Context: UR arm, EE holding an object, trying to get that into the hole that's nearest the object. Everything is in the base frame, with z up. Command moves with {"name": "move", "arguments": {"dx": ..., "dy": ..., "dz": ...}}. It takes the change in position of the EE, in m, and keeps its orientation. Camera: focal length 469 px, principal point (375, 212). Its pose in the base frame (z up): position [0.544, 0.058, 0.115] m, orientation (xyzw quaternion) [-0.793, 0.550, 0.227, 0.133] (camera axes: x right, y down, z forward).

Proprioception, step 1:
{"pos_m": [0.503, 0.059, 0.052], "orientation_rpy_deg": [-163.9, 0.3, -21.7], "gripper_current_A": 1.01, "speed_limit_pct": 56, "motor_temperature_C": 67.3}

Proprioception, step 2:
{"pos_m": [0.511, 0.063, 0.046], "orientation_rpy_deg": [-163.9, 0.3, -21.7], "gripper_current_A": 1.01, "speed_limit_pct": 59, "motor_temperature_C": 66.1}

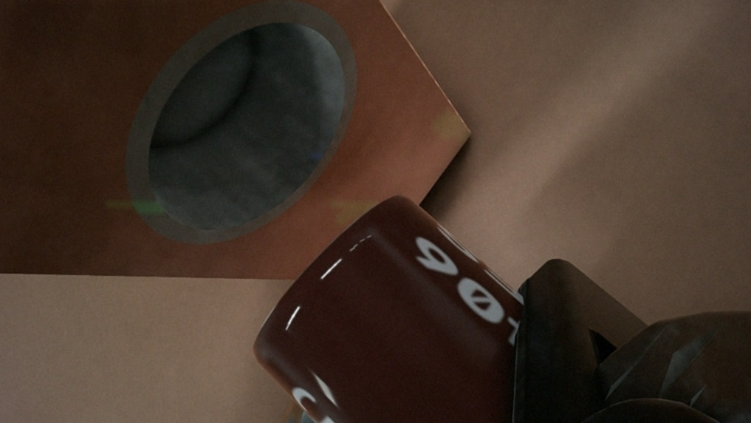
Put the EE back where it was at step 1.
{"name": "move", "arguments": {"dx": -0.008, "dy": -0.004, "dz": 0.006}}
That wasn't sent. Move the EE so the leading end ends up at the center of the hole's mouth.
{"name": "move", "arguments": {"dx": 0.014, "dy": 0.013, "dz": 0.005}}
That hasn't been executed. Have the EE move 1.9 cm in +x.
{"name": "move", "arguments": {"dx": 0.019, "dy": 0.000, "dz": 0.000}}
